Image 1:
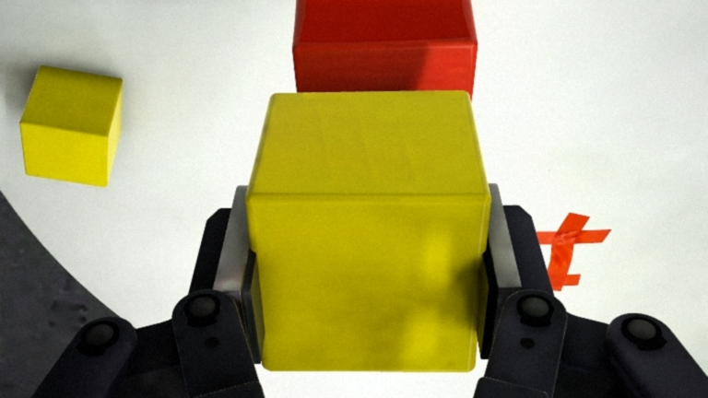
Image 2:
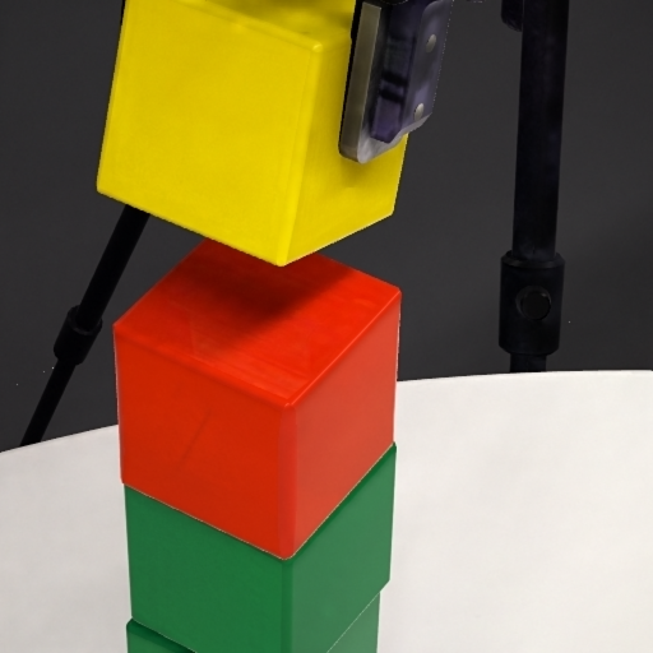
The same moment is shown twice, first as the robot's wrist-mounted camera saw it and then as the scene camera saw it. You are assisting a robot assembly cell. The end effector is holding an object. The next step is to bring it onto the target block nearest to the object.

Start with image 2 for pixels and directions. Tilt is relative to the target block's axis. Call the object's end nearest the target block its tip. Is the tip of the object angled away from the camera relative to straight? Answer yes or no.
no

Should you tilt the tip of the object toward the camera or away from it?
away

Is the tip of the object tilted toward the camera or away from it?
toward

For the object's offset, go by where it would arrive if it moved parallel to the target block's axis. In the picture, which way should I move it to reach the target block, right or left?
right

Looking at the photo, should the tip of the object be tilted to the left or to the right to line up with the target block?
To the right.

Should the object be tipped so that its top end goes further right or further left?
left

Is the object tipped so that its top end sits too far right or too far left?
right

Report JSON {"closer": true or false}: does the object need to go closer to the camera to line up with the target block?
{"closer": true}

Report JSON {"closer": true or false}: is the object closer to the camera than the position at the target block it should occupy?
{"closer": false}

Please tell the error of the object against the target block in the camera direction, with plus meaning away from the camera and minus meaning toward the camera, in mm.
+5 mm
